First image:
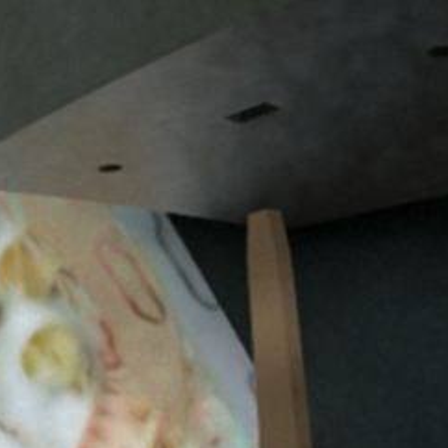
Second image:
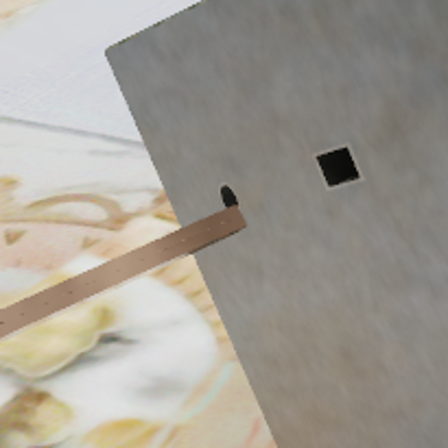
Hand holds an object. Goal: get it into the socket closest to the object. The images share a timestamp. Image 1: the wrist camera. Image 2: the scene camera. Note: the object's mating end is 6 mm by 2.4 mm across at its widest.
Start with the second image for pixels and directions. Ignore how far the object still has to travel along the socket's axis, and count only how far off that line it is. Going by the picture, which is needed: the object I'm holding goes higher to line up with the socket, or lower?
higher
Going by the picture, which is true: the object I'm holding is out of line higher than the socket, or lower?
lower
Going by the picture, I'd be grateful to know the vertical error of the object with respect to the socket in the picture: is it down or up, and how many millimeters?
Down, 0.7 mm
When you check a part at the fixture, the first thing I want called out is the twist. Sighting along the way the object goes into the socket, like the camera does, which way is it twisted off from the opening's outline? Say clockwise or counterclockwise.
counterclockwise
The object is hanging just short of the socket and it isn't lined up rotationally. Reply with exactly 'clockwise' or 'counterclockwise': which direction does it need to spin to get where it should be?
clockwise
